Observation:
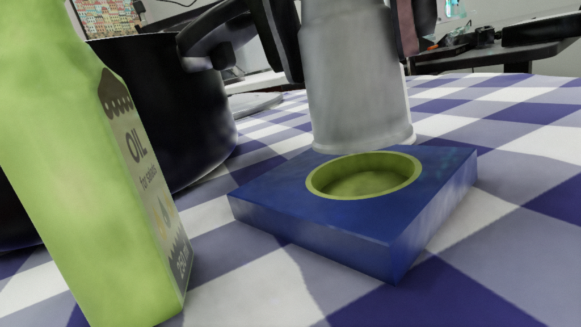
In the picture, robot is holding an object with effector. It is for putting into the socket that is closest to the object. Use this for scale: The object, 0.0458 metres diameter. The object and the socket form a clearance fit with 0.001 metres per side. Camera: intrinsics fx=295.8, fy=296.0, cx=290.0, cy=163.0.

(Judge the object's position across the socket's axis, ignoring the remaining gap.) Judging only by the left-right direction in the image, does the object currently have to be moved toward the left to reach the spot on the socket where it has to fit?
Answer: Yes

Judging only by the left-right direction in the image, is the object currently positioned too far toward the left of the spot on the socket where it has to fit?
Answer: No

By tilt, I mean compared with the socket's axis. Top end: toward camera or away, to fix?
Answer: toward

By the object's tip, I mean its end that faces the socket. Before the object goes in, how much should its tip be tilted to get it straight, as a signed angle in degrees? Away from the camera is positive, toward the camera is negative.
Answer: +3°

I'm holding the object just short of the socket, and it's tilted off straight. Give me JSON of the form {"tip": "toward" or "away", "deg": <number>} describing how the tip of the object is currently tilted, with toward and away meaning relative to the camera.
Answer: {"tip": "toward", "deg": 3}

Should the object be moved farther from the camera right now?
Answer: No
